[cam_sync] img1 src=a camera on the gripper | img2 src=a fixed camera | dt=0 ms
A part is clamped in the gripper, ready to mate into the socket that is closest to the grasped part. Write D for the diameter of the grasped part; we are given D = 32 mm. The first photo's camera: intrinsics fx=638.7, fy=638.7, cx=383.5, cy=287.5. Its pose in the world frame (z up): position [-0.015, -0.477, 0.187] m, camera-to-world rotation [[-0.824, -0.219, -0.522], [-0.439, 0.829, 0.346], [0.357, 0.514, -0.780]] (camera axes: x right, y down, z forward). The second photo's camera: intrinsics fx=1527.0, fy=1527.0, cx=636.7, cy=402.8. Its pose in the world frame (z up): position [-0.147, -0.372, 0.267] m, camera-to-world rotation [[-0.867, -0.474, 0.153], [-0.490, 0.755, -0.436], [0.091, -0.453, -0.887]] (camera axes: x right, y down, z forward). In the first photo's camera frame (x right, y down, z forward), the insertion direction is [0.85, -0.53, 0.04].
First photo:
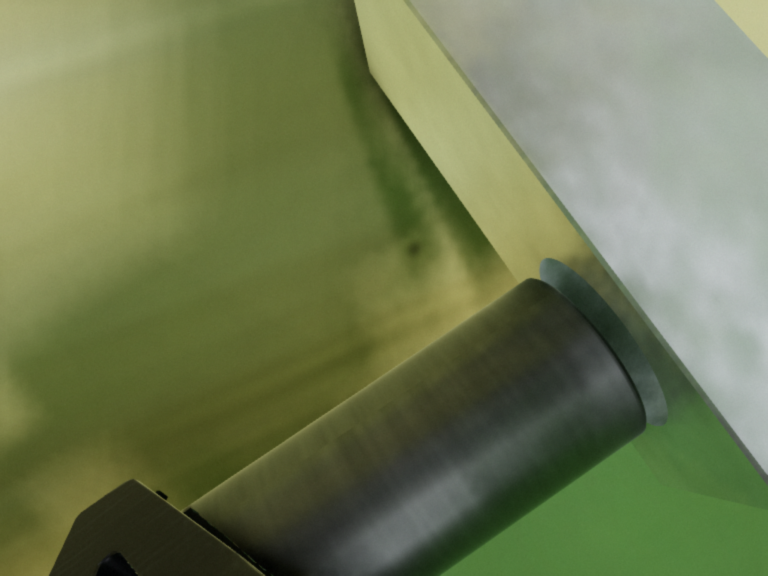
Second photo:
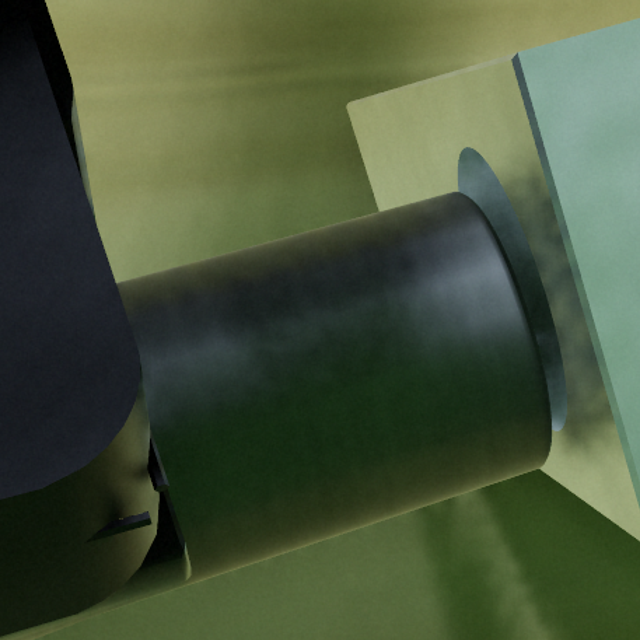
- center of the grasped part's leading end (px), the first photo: (582,353)
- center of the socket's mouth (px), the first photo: (598,341)
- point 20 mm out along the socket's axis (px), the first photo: (497,405)
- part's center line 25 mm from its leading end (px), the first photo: (463,435)
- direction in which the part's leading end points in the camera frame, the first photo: [0.83, -0.55, 0.07]
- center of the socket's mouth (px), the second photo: (510,291)
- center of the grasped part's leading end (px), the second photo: (499,330)
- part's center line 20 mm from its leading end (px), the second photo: (325,382)
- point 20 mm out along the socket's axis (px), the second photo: (336,347)
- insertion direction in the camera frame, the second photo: [0.91, -0.32, 0.26]
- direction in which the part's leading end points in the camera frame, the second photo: [0.91, -0.30, 0.29]
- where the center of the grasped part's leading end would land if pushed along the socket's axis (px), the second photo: (520,323)
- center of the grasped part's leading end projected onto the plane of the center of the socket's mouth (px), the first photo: (594,345)

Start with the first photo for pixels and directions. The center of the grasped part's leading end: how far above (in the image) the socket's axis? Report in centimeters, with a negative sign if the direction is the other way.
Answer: -0.03

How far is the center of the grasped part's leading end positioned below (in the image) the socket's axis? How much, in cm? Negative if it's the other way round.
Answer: 0.03

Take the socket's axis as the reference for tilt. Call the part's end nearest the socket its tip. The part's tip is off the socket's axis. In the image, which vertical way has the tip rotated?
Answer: Up

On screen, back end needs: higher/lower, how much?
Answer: Higher, 2°

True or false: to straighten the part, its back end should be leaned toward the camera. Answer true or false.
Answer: false

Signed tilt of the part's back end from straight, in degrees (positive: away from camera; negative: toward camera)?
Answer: -2°

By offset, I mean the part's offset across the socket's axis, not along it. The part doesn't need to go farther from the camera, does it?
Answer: No, it doesn't.

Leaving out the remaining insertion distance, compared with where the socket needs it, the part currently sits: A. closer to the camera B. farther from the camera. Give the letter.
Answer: B
